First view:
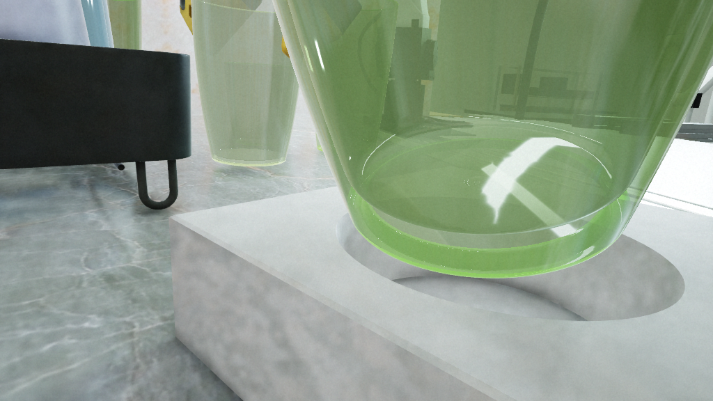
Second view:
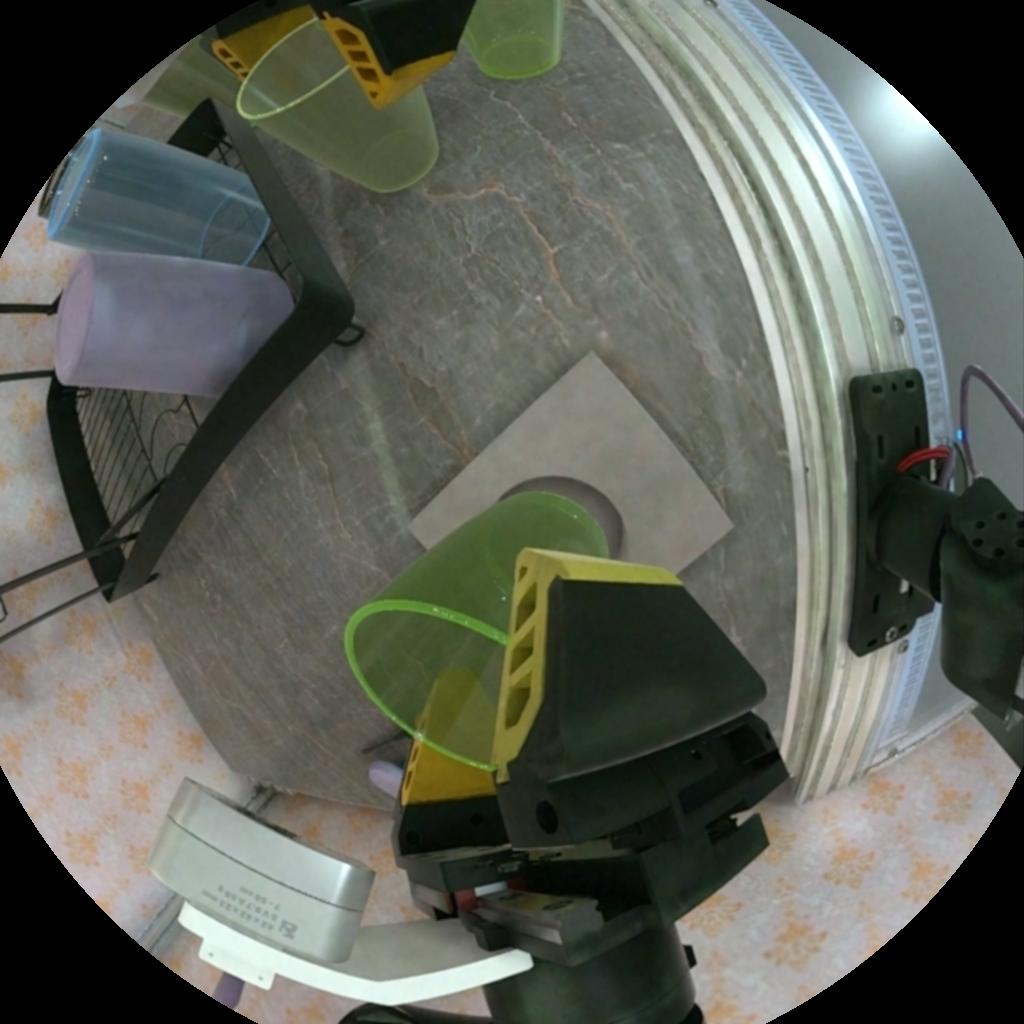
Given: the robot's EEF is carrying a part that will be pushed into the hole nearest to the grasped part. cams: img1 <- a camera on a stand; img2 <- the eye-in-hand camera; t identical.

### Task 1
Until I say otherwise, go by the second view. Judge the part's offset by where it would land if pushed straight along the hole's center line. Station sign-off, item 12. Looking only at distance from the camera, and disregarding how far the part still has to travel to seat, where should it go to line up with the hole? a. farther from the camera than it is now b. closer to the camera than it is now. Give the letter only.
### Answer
a
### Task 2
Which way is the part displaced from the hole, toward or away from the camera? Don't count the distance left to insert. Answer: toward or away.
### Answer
toward
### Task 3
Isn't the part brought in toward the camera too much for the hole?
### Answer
Yes
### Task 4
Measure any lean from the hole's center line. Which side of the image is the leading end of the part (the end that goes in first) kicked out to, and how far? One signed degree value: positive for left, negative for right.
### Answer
-9°
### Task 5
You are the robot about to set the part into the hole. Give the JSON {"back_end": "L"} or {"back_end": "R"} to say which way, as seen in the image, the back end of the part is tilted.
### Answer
{"back_end": "L"}
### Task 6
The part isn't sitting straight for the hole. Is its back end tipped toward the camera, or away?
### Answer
Away
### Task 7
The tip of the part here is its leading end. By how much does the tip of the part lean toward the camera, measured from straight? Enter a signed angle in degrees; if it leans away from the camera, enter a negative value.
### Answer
16°
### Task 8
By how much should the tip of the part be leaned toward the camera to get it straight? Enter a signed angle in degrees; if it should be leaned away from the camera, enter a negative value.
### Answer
-16°
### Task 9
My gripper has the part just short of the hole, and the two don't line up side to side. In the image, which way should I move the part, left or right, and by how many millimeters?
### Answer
Right, 4 mm
